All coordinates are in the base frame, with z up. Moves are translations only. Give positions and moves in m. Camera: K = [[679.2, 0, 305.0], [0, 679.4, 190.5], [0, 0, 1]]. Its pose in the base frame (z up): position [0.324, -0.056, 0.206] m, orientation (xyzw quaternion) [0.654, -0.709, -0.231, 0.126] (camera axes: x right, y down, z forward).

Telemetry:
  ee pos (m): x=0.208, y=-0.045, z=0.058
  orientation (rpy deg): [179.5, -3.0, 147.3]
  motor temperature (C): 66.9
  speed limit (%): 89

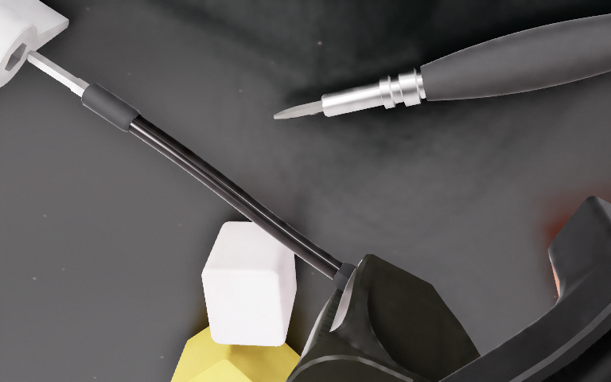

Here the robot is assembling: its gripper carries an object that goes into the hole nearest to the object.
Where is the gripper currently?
x=0.208, y=-0.045, z=0.058
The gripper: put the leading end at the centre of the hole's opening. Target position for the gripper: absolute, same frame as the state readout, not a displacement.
x=0.208, y=-0.042, z=0.060
